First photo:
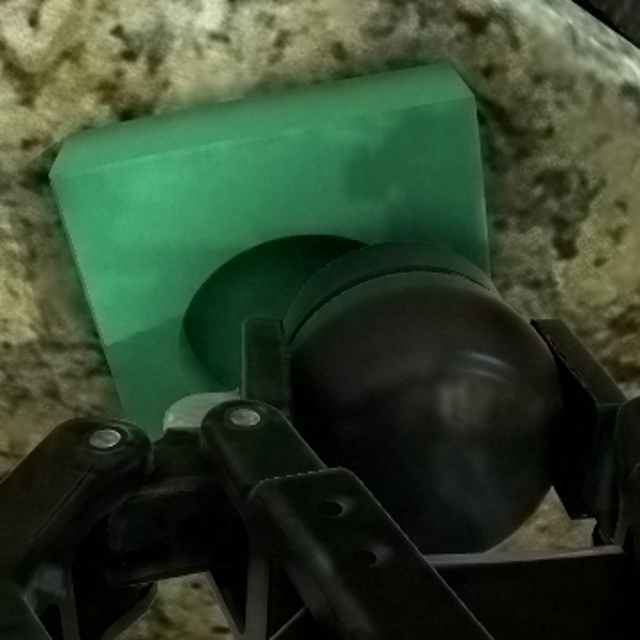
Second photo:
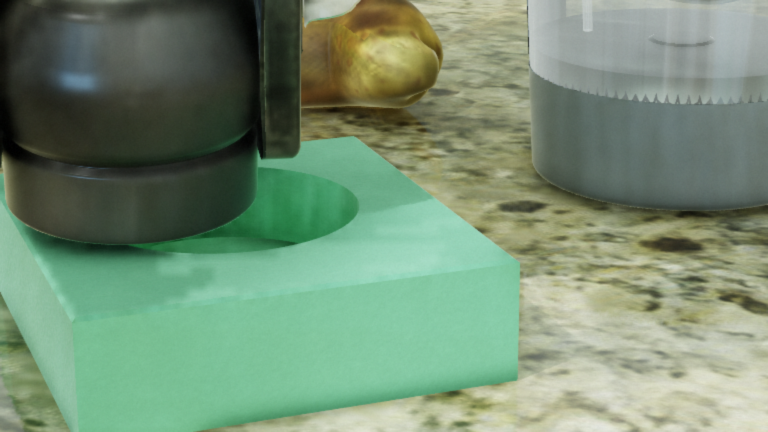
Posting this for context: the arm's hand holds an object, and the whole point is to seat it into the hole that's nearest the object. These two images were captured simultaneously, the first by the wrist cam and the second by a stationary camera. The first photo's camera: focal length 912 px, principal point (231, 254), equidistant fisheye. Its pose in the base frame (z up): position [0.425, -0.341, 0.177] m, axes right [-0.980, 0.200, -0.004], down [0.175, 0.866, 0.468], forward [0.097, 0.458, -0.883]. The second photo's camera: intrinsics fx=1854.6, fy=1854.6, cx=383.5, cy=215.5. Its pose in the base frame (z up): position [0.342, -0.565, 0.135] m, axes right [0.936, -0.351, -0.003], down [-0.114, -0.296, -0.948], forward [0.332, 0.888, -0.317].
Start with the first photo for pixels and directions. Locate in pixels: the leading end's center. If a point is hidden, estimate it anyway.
(394, 349)

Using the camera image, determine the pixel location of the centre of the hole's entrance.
(309, 352)

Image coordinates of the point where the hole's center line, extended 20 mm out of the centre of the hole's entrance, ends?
(316, 412)

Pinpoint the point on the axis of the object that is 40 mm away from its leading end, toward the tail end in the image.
(431, 468)

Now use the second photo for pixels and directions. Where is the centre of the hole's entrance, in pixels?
(220, 206)

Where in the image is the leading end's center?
(132, 194)

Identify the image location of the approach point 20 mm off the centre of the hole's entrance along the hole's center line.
(217, 106)

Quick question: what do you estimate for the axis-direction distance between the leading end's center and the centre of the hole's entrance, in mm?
4.4 mm

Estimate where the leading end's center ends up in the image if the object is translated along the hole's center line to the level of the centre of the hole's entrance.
(133, 217)

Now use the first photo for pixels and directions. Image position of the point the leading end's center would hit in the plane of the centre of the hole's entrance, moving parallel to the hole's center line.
(391, 337)

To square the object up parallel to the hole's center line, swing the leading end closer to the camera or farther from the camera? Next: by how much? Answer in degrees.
Closer, 5°

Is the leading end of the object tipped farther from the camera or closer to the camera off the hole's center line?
Farther

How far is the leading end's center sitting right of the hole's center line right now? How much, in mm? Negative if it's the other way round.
17.0

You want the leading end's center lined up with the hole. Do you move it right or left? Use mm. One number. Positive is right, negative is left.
-17.0

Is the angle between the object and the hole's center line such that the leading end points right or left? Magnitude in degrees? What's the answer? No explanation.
Left, 1°

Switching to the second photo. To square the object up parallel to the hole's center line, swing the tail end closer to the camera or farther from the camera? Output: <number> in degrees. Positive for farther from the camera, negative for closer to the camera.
5

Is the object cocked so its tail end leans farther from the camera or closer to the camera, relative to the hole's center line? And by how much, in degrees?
Closer, 5°
